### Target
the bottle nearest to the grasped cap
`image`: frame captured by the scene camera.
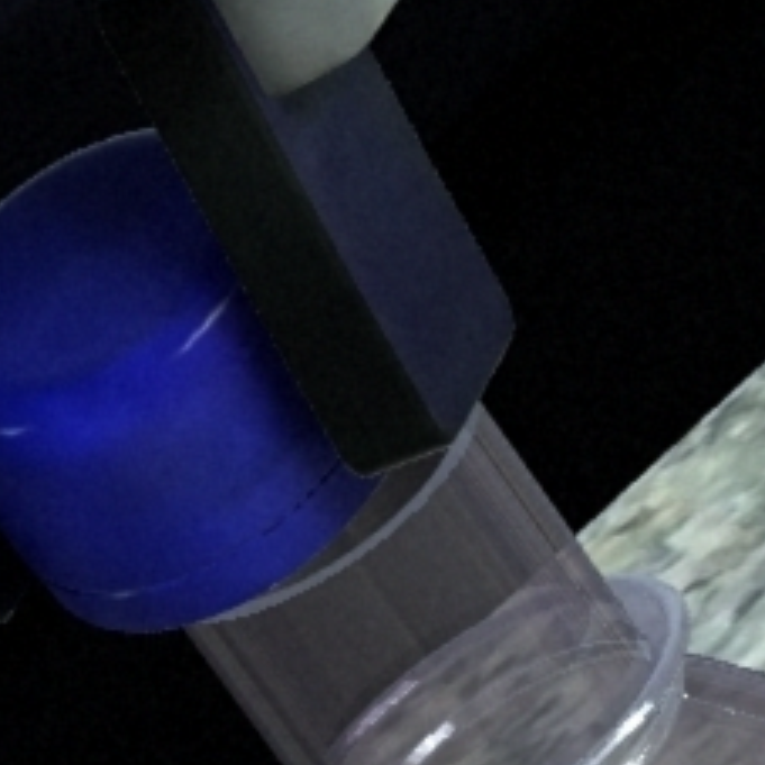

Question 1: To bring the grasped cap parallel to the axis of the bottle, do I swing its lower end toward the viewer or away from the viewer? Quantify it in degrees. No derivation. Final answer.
Toward, 15°
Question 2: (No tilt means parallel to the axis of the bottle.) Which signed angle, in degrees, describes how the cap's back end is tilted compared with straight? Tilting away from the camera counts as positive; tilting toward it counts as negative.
-15°
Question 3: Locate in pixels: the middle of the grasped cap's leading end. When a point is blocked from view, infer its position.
[231, 459]
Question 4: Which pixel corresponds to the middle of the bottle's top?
[320, 499]
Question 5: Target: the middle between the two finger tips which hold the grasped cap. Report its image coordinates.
[215, 492]
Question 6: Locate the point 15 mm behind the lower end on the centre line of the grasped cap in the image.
[112, 318]
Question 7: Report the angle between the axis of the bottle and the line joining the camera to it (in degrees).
69°
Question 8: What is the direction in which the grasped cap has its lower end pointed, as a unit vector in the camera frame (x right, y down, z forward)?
[0.49, 0.63, 0.60]
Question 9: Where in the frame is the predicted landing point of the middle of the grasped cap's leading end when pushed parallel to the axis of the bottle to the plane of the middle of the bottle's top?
[279, 527]
